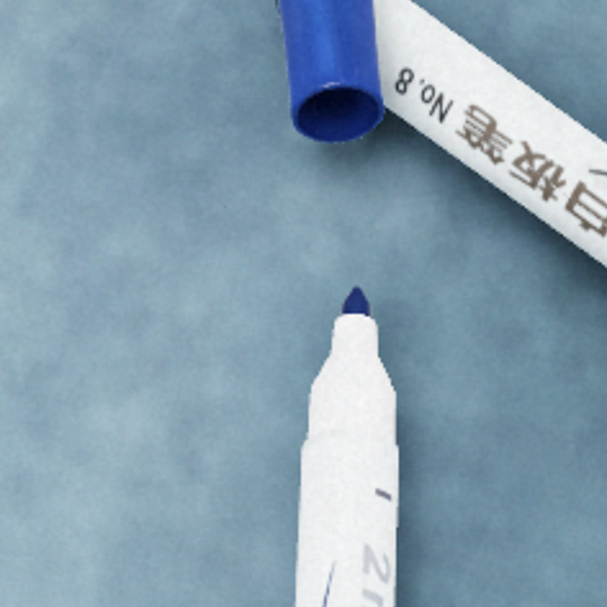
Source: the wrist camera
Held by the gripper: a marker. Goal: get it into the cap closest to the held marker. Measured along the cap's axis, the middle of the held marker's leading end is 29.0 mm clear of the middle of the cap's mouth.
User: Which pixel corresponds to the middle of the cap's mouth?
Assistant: (338, 115)
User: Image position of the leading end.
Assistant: (356, 289)
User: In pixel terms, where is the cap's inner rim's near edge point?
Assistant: (335, 88)
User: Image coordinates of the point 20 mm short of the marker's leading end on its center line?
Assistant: (352, 412)
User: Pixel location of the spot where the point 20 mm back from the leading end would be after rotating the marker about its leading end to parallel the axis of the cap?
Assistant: (370, 418)
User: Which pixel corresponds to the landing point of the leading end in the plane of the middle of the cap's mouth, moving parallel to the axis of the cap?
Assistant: (337, 102)
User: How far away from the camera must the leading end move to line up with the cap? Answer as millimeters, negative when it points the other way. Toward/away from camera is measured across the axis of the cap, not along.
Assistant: 3.1
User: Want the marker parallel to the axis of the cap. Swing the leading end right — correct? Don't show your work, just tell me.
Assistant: no
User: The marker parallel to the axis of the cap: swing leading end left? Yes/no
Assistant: yes
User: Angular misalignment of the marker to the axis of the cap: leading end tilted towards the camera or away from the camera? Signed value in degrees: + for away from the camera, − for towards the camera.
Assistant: 8
